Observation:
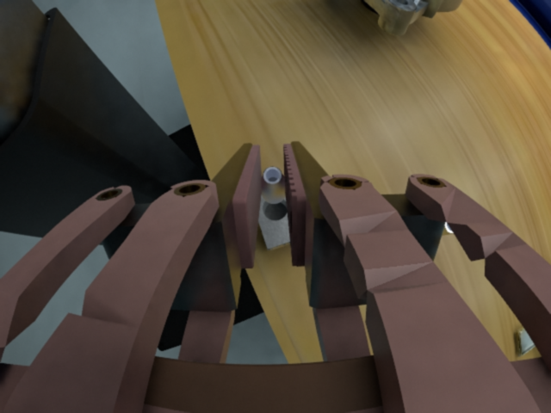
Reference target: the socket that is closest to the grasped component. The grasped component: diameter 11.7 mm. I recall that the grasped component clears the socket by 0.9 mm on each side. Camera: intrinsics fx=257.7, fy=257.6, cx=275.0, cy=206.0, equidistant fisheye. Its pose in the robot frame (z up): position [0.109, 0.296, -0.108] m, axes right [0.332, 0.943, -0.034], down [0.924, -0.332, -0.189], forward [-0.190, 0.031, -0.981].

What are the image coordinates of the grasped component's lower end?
(273, 191)
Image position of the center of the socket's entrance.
(275, 208)
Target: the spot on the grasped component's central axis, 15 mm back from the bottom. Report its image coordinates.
(273, 182)
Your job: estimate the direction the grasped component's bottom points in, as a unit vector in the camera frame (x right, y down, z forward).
[0.02, 0.19, 0.98]
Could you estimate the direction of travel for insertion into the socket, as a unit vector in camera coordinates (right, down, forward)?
[0.03, 0.19, 0.98]
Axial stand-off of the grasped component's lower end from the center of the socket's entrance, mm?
Unclear when looking along the axis: about 12 to 27 mm. A side view would settle it.
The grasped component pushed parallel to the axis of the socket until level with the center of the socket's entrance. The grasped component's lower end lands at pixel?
(275, 201)
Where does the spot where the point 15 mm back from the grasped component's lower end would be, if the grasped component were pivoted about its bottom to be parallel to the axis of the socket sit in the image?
(272, 182)
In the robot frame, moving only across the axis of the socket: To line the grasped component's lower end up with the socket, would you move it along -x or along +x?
+x
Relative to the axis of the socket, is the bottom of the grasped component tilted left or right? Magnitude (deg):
1.0° left
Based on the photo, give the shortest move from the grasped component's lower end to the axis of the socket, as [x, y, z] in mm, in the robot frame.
[3.7, -1.4, 0.0]
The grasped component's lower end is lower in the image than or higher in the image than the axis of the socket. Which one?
higher
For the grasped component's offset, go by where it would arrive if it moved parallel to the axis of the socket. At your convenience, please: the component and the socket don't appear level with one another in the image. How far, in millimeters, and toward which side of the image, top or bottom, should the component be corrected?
Toward the bottom, 3.9 mm
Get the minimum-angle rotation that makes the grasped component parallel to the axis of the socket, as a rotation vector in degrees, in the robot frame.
[1, 0, 0]
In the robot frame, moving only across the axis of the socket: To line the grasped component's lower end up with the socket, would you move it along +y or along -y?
-y
